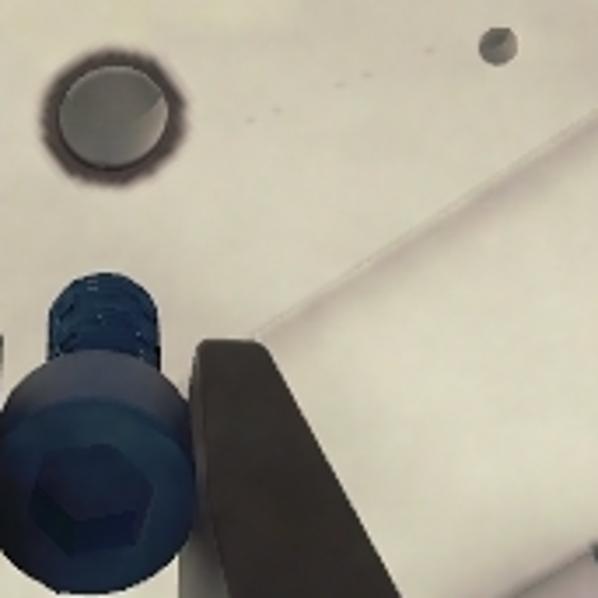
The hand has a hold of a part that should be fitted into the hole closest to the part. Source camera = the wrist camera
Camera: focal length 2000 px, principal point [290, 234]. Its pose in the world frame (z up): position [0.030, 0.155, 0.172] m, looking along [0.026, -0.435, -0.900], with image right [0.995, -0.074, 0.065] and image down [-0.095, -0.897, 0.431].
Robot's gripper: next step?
Swing the part's rear end 7° away from the viewer, pivoting on its leading end. Shift the part 2.9 mm toward the viewer. Then guide it straight in.

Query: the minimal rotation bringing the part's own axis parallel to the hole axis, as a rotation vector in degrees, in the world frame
[7, -1, 0]

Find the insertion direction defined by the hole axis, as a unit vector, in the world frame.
[0.00, 0.00, -1.00]

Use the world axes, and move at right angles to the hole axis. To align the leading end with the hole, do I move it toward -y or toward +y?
+y
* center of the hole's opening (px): [113, 119]
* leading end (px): [103, 322]
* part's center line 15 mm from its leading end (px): [98, 408]
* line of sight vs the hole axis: 22°
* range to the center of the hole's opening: 16.9 cm
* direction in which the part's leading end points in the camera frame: [-0.07, -0.32, 0.94]
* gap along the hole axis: 30.7 mm
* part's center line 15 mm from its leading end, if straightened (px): [99, 432]
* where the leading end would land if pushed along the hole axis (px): [111, 151]
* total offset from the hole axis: 2.9 mm
